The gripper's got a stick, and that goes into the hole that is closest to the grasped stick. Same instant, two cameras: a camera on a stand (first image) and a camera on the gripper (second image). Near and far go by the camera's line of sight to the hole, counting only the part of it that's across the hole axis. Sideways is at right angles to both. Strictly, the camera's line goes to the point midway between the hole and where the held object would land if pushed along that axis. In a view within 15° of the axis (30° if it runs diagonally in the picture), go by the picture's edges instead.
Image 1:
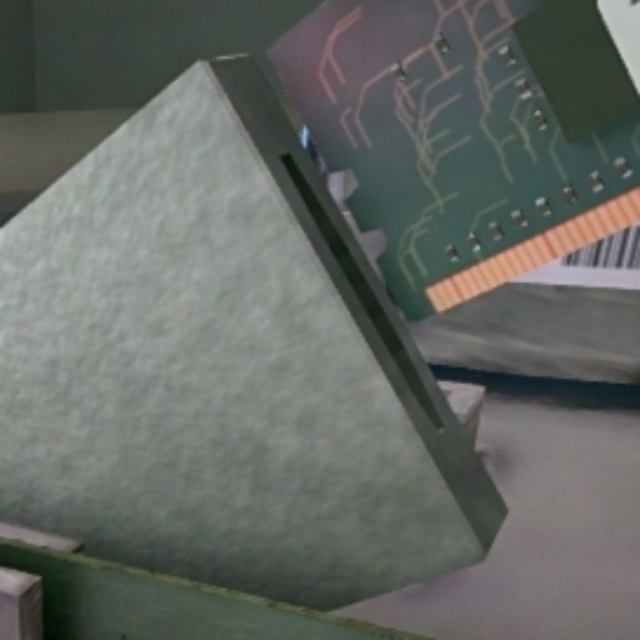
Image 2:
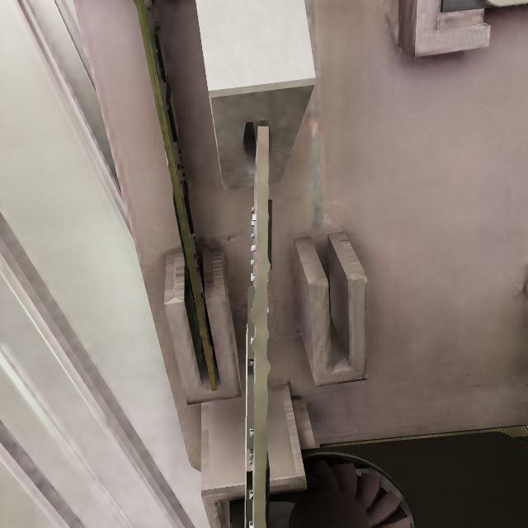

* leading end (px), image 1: (340, 188)
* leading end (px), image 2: (260, 154)
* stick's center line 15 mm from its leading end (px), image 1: (490, 96)
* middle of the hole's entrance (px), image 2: (257, 151)
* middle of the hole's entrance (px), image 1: (365, 293)
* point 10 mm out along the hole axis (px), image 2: (266, 213)

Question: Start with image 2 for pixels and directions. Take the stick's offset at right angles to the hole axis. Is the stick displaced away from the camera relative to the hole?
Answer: No

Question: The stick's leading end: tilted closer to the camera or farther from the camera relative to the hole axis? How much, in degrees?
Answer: 2° closer

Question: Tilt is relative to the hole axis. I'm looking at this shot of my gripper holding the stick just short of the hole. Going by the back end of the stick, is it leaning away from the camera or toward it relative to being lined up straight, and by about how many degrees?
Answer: Away from the camera, 2°

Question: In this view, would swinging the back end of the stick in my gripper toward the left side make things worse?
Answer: Yes

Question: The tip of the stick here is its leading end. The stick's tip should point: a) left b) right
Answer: a
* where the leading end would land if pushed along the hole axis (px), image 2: (257, 133)
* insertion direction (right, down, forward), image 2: [-0.14, -0.99, 0.05]
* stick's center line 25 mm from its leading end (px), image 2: (258, 330)
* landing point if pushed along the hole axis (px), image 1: (314, 205)
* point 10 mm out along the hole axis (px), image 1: (462, 239)
